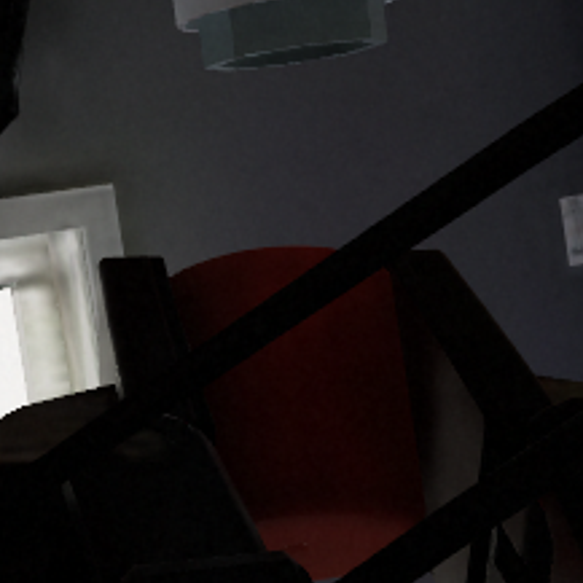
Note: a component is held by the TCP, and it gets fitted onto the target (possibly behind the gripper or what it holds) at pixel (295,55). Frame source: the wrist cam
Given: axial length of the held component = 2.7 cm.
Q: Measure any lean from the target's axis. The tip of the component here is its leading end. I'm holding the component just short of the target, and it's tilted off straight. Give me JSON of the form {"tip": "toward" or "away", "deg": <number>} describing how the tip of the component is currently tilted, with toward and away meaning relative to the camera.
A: {"tip": "away", "deg": 28}
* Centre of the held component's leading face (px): (267, 303)
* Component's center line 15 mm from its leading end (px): (284, 438)
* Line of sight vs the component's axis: 65°
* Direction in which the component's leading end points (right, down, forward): [-0.04, -0.89, 0.45]
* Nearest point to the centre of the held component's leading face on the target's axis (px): (326, 296)
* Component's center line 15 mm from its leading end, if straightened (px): (285, 446)
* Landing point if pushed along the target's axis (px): (236, 63)
